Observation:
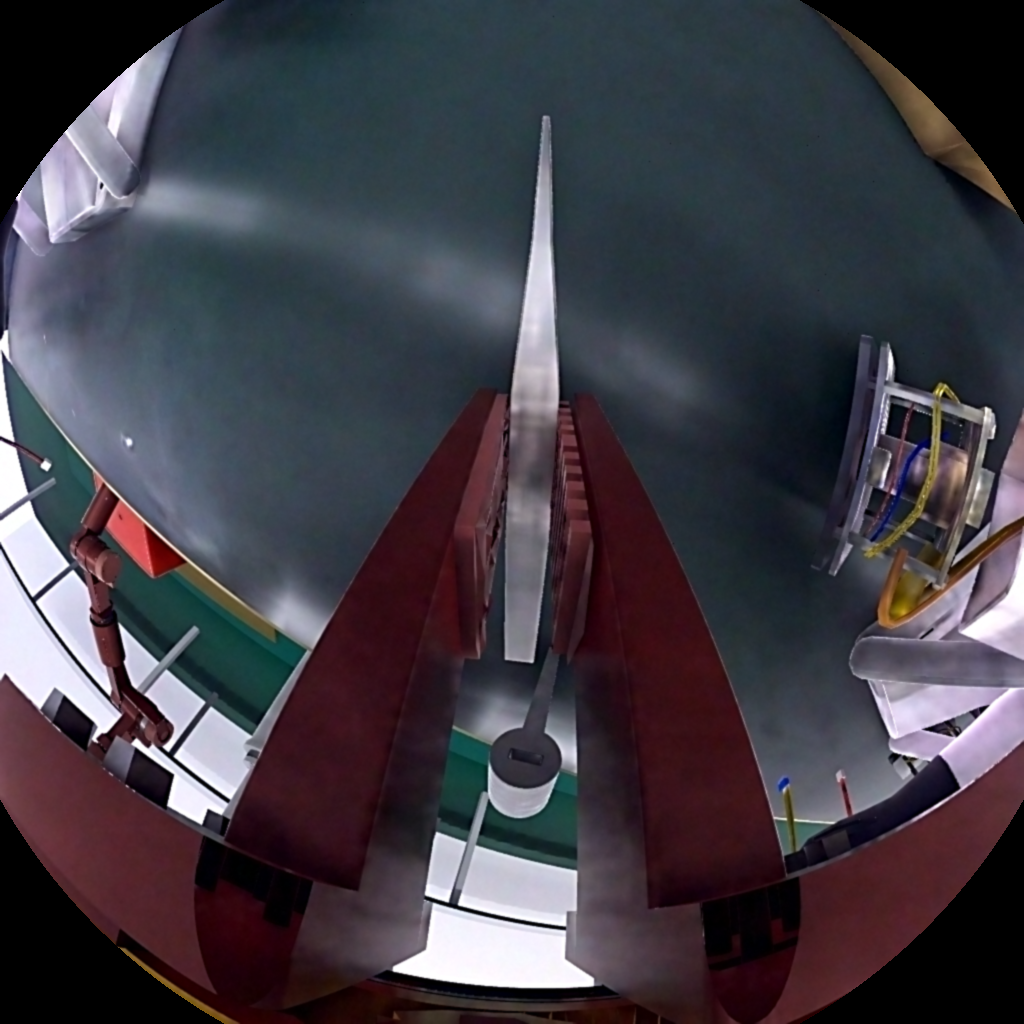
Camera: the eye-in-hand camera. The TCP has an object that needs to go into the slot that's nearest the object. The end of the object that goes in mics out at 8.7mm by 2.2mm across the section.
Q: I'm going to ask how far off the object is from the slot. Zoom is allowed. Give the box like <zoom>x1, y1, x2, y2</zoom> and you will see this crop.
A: <zoom>360, 520, 620, 780</zoom>
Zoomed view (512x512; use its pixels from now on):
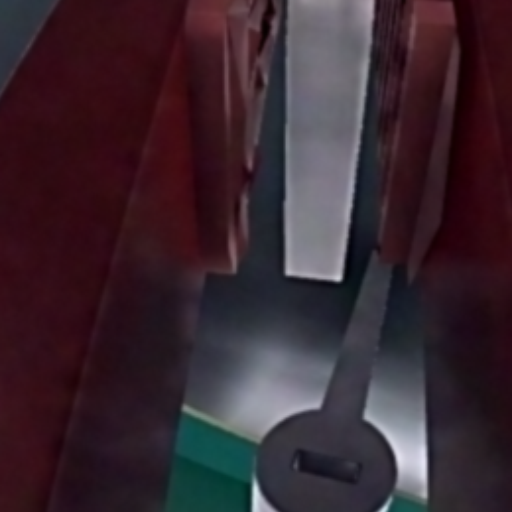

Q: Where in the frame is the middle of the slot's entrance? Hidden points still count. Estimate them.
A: (326, 466)

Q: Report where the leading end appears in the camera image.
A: (313, 272)

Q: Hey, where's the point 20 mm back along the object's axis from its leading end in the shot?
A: (321, 183)

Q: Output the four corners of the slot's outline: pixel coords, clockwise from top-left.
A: (299, 449), (359, 463), (354, 483), (293, 468)

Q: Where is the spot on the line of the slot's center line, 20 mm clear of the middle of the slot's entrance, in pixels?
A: (337, 410)

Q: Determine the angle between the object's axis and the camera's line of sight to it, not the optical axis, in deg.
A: 35.3

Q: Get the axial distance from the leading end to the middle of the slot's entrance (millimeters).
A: 34

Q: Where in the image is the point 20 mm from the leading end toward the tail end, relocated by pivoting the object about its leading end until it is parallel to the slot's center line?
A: (323, 175)

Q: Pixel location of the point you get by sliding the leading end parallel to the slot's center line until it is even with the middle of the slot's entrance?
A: (301, 390)

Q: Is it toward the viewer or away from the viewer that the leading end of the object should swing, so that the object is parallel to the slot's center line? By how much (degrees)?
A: 4.3° toward

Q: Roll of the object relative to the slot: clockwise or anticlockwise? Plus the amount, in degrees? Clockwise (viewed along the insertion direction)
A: 7.7° anticlockwise

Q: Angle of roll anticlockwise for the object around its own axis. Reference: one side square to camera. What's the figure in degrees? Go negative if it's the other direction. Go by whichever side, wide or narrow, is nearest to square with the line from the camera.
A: -2.8

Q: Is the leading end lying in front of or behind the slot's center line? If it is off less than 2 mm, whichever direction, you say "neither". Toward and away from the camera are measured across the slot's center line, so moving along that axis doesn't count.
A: behind

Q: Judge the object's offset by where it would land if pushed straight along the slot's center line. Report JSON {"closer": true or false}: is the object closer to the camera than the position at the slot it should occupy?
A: {"closer": false}

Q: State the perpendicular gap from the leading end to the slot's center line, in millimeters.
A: 16

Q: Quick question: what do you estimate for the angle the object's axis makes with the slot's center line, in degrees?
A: 4.3
